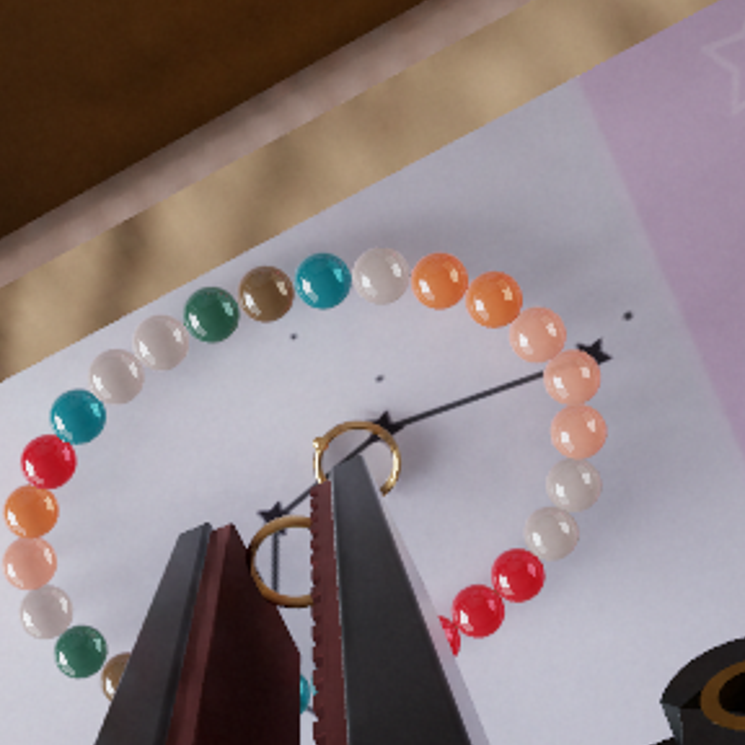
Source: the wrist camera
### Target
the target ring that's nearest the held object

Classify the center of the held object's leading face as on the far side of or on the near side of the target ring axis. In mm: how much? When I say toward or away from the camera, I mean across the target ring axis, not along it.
Far side, 6 mm
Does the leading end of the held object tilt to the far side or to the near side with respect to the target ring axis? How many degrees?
Near side, 3 degrees
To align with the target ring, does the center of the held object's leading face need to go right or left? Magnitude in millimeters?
Right, 9 mm
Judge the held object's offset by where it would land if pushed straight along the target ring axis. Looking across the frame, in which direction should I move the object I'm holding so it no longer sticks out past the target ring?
To the right.
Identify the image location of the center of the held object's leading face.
(297, 556)
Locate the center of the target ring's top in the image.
(355, 464)
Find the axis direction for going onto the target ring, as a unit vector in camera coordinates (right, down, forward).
[-0.02, -0.25, 0.97]
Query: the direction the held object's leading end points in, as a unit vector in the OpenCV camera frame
[-0.04, -0.30, 0.95]
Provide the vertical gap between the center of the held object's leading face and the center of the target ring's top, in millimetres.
17 mm
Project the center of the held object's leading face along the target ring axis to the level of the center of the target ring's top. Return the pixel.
(297, 507)
